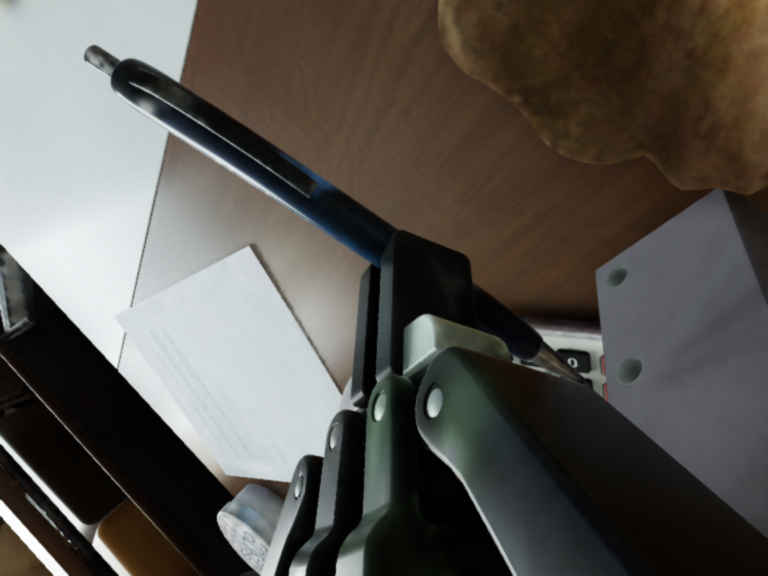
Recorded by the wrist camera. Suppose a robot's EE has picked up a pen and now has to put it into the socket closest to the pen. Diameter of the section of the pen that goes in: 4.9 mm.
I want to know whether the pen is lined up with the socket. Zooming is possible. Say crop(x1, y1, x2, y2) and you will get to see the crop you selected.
crop(480, 290, 700, 510)
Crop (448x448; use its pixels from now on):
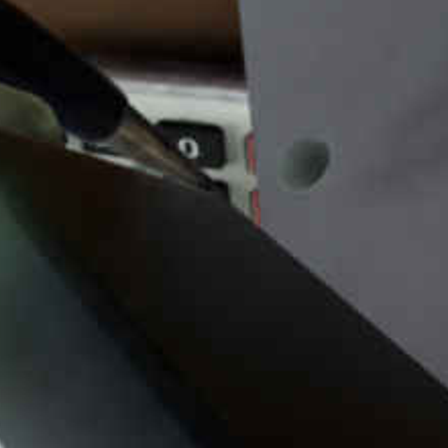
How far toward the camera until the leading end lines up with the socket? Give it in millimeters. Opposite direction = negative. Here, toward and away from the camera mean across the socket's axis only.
1
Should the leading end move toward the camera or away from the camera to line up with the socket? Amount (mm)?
1 mm toward
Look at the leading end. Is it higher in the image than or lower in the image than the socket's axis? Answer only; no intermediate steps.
lower
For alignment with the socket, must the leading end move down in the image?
no
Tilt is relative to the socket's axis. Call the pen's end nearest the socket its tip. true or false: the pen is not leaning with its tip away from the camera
true
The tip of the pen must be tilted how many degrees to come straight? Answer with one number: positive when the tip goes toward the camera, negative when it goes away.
-5°
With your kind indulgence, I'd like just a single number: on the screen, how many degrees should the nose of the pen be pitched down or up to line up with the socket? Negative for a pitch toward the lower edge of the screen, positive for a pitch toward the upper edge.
+6°
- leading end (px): (211, 187)
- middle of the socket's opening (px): (304, 162)
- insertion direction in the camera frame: [0.87, 0.44, 0.24]
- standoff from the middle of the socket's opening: 10 mm
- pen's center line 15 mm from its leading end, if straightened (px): (120, 141)
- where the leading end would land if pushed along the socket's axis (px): (266, 216)
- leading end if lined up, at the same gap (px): (249, 133)
